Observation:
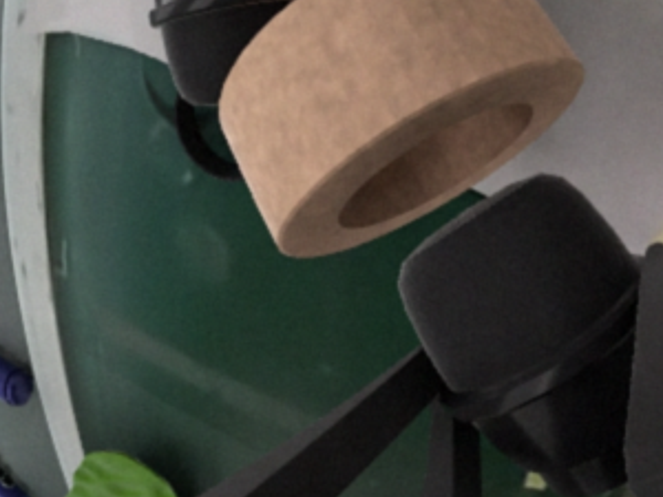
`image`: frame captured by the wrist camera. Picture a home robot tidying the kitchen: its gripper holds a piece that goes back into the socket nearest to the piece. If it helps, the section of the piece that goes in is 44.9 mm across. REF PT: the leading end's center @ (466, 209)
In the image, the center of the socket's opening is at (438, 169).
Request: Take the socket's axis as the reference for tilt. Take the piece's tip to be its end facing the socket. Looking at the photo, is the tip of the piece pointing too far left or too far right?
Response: It's pointing too far left.
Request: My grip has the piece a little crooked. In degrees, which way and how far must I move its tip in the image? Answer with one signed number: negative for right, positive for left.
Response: -2°
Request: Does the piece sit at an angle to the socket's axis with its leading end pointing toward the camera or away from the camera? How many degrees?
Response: Toward, 9°
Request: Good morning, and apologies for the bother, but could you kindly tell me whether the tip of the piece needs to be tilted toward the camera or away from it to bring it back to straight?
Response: Away
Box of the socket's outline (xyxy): [338, 103, 533, 228]
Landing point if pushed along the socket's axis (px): (433, 155)
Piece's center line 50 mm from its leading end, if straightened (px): (599, 420)
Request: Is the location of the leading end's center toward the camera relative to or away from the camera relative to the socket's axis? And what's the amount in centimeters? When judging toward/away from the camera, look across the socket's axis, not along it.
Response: Toward, 1.31 cm
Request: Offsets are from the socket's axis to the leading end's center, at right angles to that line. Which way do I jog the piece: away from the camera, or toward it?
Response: away
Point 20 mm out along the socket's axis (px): (484, 245)
